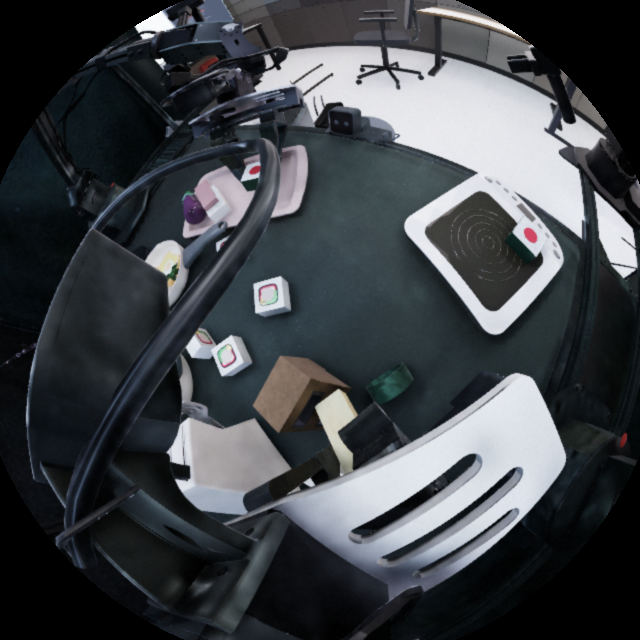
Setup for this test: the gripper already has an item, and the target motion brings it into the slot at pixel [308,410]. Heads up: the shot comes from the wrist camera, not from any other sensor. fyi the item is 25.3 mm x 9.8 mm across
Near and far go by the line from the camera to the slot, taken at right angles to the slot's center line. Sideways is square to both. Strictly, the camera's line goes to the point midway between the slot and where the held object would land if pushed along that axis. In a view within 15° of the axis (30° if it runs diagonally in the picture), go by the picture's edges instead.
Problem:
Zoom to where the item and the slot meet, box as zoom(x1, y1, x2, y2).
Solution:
zoom(270, 330, 390, 450)
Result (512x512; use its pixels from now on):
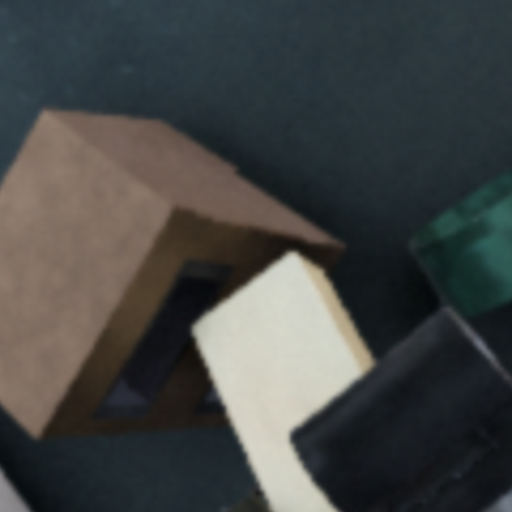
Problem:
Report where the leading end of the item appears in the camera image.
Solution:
(254, 296)
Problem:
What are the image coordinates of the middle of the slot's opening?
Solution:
(164, 343)
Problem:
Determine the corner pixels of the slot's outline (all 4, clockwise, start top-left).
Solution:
(182, 275), (222, 281), (148, 404), (104, 405)
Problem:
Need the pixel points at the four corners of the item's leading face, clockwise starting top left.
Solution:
(189, 326), (294, 248), (319, 265), (218, 340)
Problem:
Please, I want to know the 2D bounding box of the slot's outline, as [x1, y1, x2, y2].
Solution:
[104, 275, 222, 405]
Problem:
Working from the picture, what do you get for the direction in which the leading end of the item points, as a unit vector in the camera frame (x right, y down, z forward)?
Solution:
[-0.34, -0.54, 0.77]
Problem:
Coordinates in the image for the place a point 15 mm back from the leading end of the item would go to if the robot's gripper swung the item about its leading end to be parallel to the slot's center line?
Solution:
(314, 339)
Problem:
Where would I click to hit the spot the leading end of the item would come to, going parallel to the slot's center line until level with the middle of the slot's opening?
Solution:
(225, 274)
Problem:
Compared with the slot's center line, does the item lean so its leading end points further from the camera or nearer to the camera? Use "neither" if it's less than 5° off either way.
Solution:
further
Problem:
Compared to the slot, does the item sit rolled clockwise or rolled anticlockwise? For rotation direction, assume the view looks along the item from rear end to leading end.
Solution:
clockwise
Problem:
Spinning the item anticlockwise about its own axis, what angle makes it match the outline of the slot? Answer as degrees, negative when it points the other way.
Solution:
8.0
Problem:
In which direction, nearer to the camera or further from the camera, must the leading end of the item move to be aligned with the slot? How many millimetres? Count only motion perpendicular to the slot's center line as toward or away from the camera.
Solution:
2 mm nearer
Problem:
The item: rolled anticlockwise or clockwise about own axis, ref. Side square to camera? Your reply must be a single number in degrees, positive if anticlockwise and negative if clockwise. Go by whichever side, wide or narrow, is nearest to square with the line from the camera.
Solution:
19.6
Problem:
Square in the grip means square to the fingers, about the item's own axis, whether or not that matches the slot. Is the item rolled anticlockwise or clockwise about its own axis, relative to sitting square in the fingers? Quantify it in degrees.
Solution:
0.4° clockwise
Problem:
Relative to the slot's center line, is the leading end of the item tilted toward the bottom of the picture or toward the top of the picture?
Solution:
up
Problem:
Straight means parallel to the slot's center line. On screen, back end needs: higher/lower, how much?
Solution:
Higher, 23.1°
